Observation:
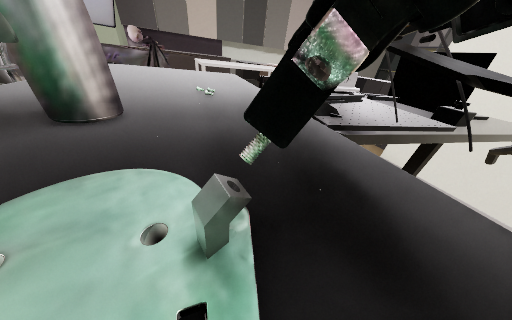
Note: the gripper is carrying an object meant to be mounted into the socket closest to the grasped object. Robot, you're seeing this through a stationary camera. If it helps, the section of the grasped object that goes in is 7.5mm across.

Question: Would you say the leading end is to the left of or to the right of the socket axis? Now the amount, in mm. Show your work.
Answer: Leading end at (245, 159), socket at (233, 186)
Gap along the axis ≈ 14.7 mm
Pushed straight in, it lands at (226, 182)
Its miss has a component of 8.4 px left
Scale that way ≈ 2.04 px/mm
Offset = 8.4 / 2.04 = 4.1 mm
Answer: 4.1 mm left
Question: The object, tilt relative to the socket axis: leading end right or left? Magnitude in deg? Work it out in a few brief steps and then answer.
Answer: Leading end at (245, 159)
10 mm back along its center line: (259, 143)
If it were straight, that would be at (259, 143)
The difference has a component of 0.3 px right
At about 2.18 px/mm, that's 0.3 / 2.18 = 0.1 mm
Its rear end leans asin(0.1 / 10) = 1° that way, so its leading end points left
Answer: 1° left
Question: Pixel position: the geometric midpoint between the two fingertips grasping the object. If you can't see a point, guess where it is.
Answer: (260, 133)
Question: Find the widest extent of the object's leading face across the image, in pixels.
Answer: 16
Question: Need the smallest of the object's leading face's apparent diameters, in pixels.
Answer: 3
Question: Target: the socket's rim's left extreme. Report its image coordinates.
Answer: (227, 180)
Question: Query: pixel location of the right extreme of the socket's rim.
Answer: (240, 191)
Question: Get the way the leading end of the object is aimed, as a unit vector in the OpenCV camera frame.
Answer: [-0.65, 0.74, 0.15]
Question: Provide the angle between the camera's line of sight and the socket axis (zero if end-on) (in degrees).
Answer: 69
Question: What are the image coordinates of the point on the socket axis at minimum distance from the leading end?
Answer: (252, 164)
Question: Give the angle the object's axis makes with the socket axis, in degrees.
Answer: 1
